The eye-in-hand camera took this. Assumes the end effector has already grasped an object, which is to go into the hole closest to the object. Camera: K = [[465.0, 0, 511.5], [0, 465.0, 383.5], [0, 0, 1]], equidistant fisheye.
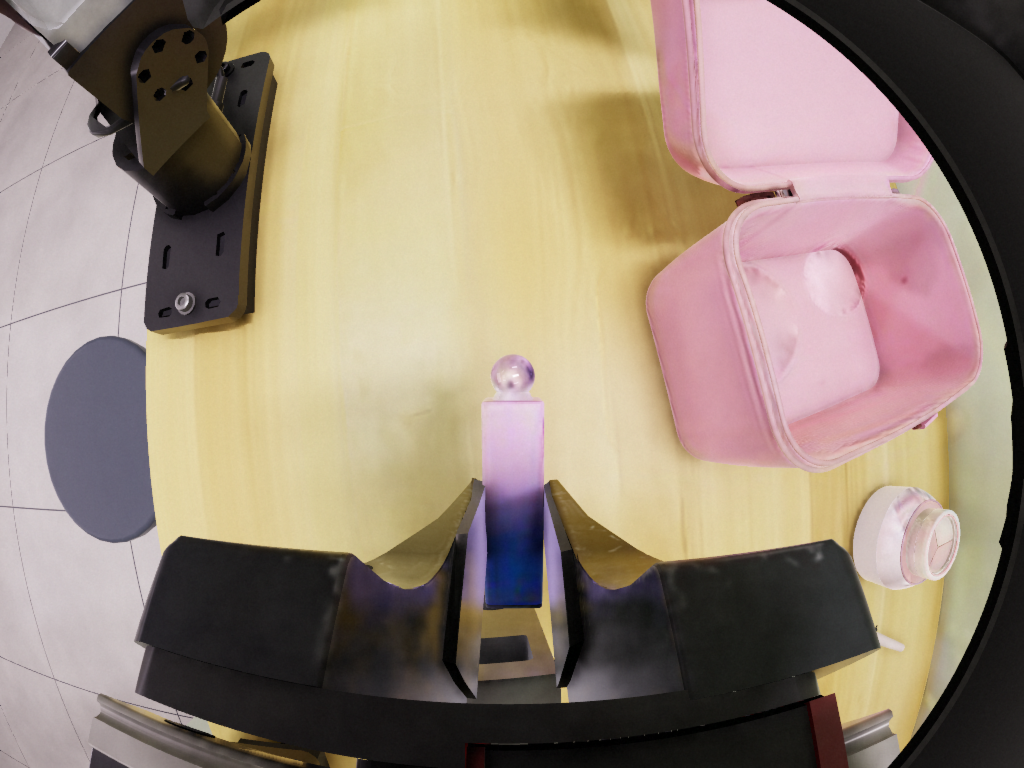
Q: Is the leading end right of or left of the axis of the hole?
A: right

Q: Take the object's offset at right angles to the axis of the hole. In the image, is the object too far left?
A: No

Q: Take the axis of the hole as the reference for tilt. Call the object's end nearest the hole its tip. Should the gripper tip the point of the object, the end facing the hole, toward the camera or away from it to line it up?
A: Toward the camera

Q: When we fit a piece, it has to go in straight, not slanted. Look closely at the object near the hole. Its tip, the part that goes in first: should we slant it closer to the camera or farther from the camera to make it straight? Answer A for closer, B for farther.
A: A

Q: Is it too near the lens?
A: No

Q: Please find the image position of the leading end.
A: (513, 596)

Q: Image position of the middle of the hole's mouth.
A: (500, 649)

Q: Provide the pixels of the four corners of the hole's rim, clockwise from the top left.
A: (470, 639), (526, 634), (533, 659), (470, 664)

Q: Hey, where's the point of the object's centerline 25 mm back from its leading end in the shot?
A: (513, 530)

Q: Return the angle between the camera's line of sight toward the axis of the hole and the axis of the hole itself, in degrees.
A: 63

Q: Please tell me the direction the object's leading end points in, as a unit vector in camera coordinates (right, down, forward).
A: [0.01, 1.00, 0.04]

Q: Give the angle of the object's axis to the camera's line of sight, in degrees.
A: 62

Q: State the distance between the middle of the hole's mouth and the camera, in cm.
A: 15.9 cm

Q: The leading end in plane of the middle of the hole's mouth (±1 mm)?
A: no

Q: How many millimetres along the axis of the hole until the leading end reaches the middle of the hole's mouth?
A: 14.0 mm

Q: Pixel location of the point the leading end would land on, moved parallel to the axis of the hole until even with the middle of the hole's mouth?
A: (516, 631)

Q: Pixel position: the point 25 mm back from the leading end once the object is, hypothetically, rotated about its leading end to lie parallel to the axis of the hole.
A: (509, 527)
